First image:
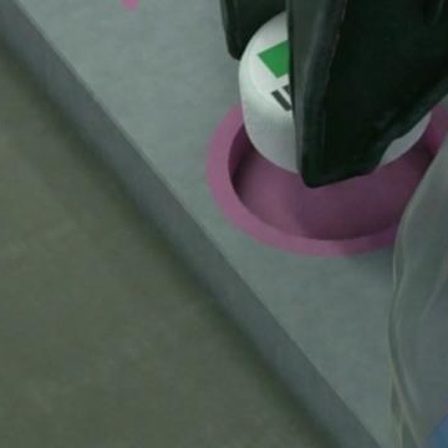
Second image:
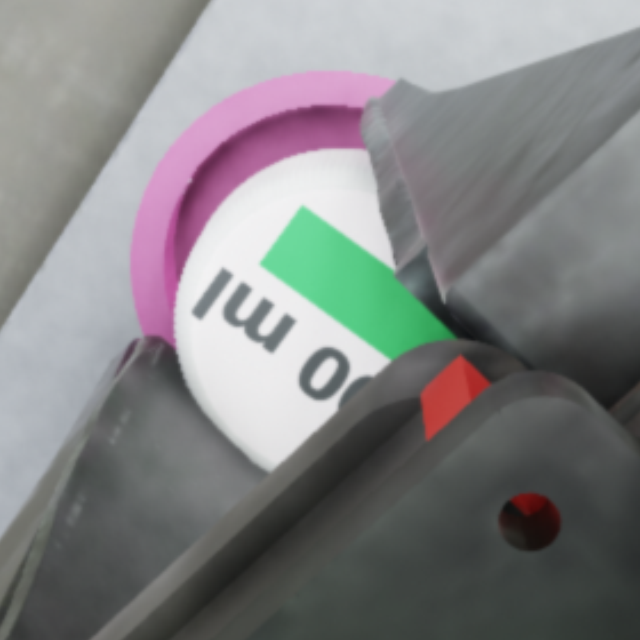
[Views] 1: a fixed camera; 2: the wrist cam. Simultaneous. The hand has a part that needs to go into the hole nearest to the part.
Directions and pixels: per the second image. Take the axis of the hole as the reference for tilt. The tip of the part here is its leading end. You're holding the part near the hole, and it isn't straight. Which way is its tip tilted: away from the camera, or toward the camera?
away
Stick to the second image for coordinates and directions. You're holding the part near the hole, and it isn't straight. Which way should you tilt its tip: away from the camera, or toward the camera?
toward
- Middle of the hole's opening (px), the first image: [334, 159]
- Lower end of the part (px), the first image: [338, 108]
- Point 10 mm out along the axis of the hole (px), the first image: [332, 120]
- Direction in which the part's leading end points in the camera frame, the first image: [0.15, 0.65, 0.75]
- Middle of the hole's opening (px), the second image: [331, 273]
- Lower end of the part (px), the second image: [344, 305]
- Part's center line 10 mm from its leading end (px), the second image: [338, 329]
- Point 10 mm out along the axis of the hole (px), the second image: [325, 299]
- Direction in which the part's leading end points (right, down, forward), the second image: [0.15, -0.10, 0.98]
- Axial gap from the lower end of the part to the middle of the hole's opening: 11.2 mm
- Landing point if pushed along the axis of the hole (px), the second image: [350, 276]
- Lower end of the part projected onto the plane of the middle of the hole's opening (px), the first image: [340, 152]
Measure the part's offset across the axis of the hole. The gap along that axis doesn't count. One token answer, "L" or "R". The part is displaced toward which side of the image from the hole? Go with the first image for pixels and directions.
R
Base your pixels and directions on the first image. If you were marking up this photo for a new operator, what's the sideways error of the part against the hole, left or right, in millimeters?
Right, 1.2 mm
